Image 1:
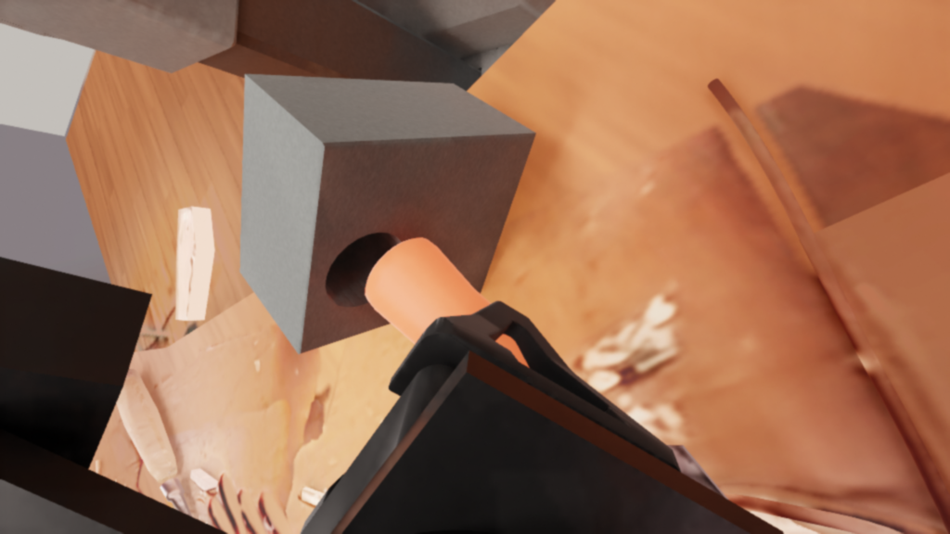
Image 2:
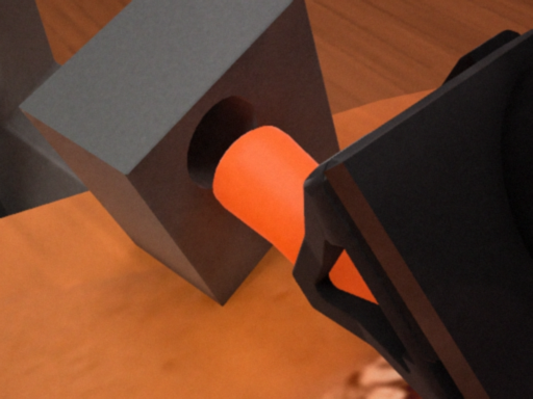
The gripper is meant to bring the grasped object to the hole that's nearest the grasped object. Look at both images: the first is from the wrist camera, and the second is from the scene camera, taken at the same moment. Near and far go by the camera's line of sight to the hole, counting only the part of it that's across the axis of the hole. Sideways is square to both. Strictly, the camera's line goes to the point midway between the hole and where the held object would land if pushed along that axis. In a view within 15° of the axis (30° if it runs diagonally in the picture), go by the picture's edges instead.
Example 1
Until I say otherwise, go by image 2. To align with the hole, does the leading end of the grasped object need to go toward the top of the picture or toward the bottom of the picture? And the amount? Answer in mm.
up, 2.1 mm

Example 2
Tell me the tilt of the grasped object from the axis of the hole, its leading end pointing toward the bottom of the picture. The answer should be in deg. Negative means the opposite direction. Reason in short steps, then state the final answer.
Leading end at (244,160)
20 mm back along its center line: (282,194)
If it were straight, that would be at (287,184)
The difference has a component of 11.1 px toward the bottom of the picture
At about 2.92 px/mm, that's 11.1 / 2.92 = 3.8 mm
Its back end leans asin(3.8 / 20) = 11° that way, so its leading end points toward the top of the picture
So: -11

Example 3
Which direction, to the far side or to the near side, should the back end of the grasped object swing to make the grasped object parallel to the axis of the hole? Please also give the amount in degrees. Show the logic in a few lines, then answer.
If it were straight, the grasped object would be seen about 56° from end-on
It's seen about 61° from end-on
Its back end leans 61 - 56 = 5° to the far side, so its leading end points to the near side
So: near side, 5°

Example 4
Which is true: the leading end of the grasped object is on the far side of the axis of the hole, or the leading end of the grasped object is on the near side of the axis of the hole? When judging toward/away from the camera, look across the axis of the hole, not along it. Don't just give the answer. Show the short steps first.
Image 2: leading end at (244,160), hole at (223,143)
Image 1: leading end at (395,267), hole at (366,271)
Let g be the gap along the axis, d the offset away from image 2's camera, and s the offset downward in image 2
s ≈ 2.1 mm
In image 2 it looks 9.3 mm out along the axis: 0.81 g + 0.59 d = 9.3
In image 1 it looks 9.1 mm across the axis (right is positive): 0.95 d - 0.3 s = 9.1
Solving: g = 4.0 mm, d = 10.2 mm
So: far side
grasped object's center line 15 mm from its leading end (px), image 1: (420,292)
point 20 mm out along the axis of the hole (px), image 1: (396,301)
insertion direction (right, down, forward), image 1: [-0.64, -0.56, 0.53]
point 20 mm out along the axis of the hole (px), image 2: (267,166)
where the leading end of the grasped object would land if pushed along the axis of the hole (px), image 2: (235,156)
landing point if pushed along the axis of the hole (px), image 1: (389,261)
